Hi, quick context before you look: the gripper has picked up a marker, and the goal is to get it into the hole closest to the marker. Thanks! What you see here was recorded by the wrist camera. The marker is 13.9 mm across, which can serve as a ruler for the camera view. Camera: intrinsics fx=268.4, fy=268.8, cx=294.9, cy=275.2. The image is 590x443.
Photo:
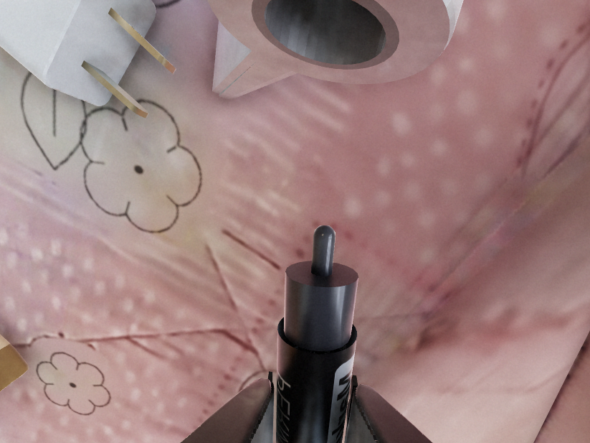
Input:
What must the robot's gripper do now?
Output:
Swing the marker's rear end 9.3 degrees left and 4.0 degrees towards the camera, pivoting on its leading end. Shift the marker 5.7 mm left and 2.5 mm away from the camera. Then guide it straight in.
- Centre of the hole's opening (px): (324, 34)
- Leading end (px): (325, 224)
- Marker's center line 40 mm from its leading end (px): (310, 419)
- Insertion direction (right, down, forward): [0.20, -0.93, -0.31]
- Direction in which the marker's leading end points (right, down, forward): [0.04, -0.93, -0.37]
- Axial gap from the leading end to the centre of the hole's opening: 23.8 mm
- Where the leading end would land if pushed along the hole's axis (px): (370, 33)
